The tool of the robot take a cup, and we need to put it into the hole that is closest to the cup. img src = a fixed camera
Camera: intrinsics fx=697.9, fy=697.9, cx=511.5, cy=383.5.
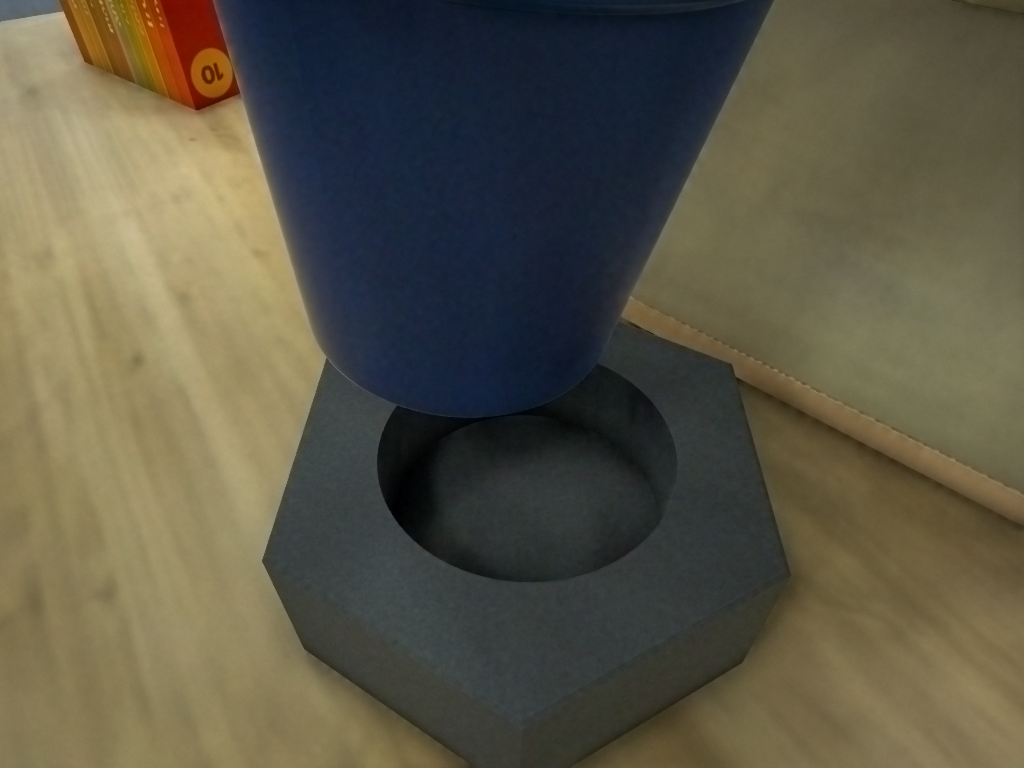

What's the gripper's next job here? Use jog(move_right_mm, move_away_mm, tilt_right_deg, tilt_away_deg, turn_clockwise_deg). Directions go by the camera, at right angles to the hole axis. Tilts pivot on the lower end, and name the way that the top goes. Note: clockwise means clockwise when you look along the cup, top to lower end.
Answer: jog(12.4, -8.6, -6, 3, 0)
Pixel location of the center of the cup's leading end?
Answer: [461, 307]
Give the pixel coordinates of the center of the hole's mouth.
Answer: [526, 448]
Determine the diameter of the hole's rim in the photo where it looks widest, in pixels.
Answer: 300 px
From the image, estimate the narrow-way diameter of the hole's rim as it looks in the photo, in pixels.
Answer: 232 px
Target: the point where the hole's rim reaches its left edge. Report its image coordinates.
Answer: [377, 451]
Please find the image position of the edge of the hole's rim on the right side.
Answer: [674, 444]
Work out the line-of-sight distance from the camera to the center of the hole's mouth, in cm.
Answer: 14.8 cm
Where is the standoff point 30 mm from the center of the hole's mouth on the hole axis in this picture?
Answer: [529, 341]
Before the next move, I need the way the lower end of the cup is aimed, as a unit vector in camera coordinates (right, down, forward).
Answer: [-0.12, 0.67, 0.74]
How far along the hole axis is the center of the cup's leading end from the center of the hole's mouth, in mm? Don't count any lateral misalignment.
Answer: 31.3 mm
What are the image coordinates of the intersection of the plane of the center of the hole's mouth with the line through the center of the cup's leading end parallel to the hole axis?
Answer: [468, 419]
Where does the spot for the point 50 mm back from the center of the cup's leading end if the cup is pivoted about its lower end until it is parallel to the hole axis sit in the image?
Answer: [443, 20]
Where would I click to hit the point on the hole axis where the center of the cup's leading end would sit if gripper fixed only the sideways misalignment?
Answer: [530, 336]
